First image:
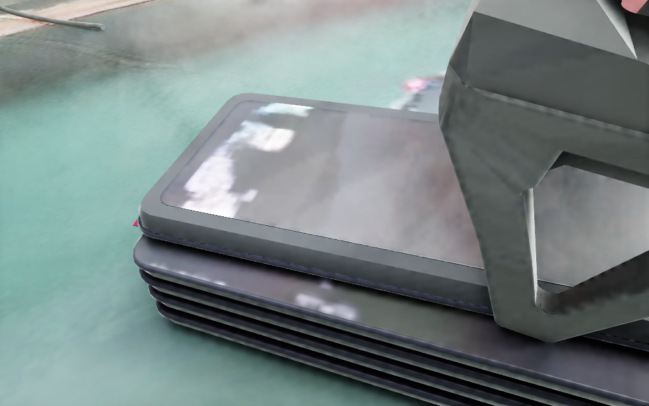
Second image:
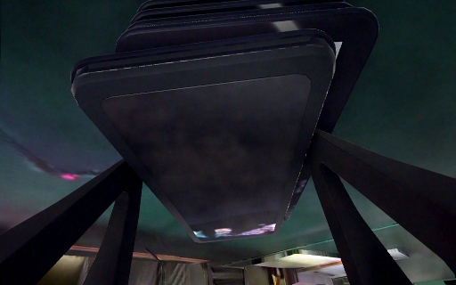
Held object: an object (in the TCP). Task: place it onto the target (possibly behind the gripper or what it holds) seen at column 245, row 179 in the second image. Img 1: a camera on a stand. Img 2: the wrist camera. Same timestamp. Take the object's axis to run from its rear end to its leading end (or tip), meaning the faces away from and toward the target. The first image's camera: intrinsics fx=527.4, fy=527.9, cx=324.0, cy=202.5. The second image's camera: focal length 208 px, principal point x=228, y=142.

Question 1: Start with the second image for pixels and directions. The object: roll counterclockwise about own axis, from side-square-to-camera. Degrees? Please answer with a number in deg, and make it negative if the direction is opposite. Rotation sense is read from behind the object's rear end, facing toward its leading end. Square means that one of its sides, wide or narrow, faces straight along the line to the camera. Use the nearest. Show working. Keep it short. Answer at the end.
Across its leading end, its midline runs from x=162, y=194 to x=293, y=180
Square to the camera, that would run from x=160, y=192 to x=293, y=181
So it's rolled about 3° counterclockwise
Answer: +3
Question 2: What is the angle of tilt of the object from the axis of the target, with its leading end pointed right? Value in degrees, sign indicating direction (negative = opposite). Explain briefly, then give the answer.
Leading end at x=227, y=187
10 mm back along its center line: x=228, y=204
If it were straight, that would be at x=228, y=204
The difference has a component of 0.4 px right
At about 1.83 px/mm, that's 0.4 / 1.83 = 0.2 mm
Its rear end leans asin(0.2 / 10) = 1° that way, so its leading end points left
Answer: -1
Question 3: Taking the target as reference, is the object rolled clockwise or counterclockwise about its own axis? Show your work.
Across its leading end, its midline runs from x=162, y=194 to x=293, y=180
Matched to the target, that would run from x=161, y=193 to x=293, y=180
So it's rolled about 2° counterclockwise
Answer: Counterclockwise
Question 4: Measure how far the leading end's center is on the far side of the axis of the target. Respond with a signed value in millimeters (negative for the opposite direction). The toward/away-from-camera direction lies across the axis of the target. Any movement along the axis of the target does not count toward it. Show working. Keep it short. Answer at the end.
The second image: leading end at x=227, y=187, target at x=245, y=179
The first image: leading end at x=414, y=198, target at x=414, y=229
Let g be the gap along the axis, d the offset away from the second image's camera, and s the offset to the right in the second image
s ≈ -10.8 mm
In the second image it looks 3.5 mm out along the axis: 0.88 g + 0.47 d + 0.02 s = 3.5
In the first image it looks -0.1 mm across the axis (right is positive): -0.97 d - 0.24 s = -0.1
Solving: g = 2.7 mm, d = 2.8 mm
Answer: +2.8
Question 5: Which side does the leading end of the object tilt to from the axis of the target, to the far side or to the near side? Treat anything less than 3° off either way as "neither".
neither
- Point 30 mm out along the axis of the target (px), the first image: x=416, y=149
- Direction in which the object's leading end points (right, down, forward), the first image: [0.10, 0.73, 0.68]
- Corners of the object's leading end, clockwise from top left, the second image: x=55, y=59, x=343, y=21, x=279, y=226, x=194, y=235
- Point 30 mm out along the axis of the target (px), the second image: x=251, y=234
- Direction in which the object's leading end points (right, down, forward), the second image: [-0.07, -0.77, 0.63]
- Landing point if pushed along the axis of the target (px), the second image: x=227, y=183
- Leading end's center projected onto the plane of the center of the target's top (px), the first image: x=414, y=204
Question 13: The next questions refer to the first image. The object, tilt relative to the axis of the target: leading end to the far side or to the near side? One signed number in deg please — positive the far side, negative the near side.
+1
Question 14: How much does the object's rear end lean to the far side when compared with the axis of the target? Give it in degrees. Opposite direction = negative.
-1
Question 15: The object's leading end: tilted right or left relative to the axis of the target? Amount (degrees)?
0°
